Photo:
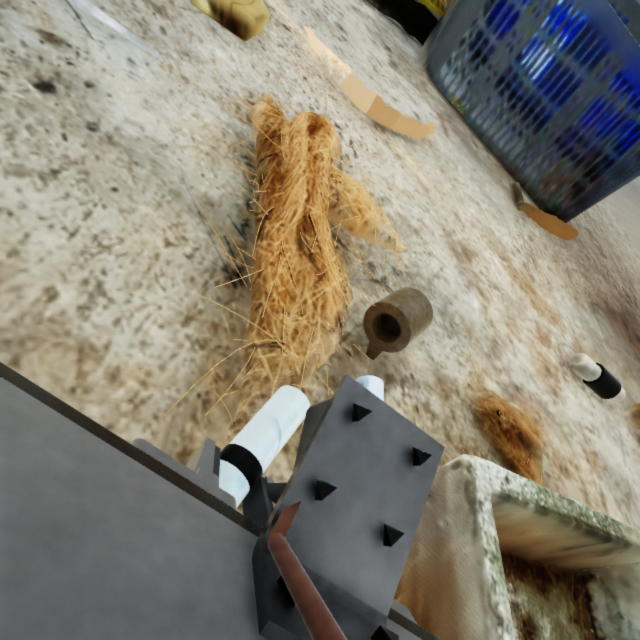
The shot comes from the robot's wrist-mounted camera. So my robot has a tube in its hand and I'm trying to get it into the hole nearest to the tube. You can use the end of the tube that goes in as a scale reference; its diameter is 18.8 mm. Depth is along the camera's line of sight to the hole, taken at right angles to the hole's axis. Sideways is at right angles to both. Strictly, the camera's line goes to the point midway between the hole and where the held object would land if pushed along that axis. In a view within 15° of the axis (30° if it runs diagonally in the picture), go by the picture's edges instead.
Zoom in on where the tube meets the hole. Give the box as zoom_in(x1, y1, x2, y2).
zoom_in(100, 270, 470, 640)
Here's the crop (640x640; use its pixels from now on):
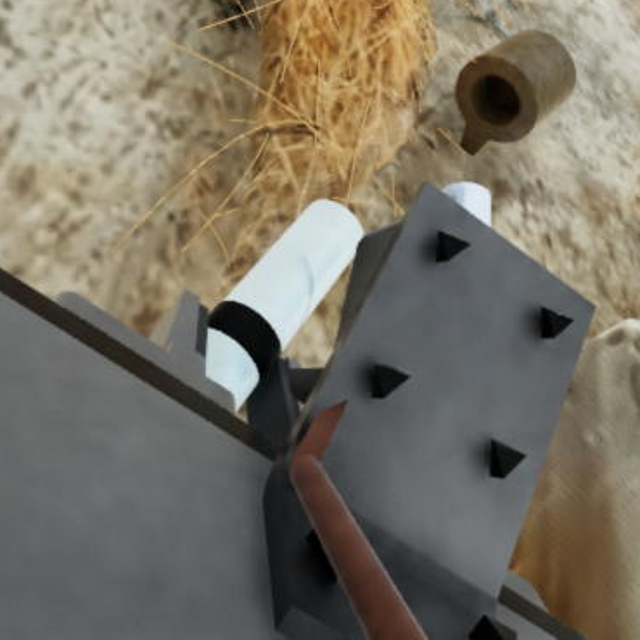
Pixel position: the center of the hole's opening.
(494, 100)
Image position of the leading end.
(335, 225)
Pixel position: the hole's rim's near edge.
(513, 86)
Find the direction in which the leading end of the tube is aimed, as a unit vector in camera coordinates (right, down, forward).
[0.46, -0.47, 0.76]
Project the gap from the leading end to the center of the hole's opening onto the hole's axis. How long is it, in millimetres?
100 mm
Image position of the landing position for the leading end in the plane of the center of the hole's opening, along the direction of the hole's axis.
(497, 104)
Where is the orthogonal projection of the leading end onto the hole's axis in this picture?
(331, 220)
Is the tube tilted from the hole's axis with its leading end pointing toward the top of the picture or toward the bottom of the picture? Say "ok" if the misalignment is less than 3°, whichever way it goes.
Up
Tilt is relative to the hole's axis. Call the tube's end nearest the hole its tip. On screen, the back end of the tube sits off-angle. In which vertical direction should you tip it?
Up
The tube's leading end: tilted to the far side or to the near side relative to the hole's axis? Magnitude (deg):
0°
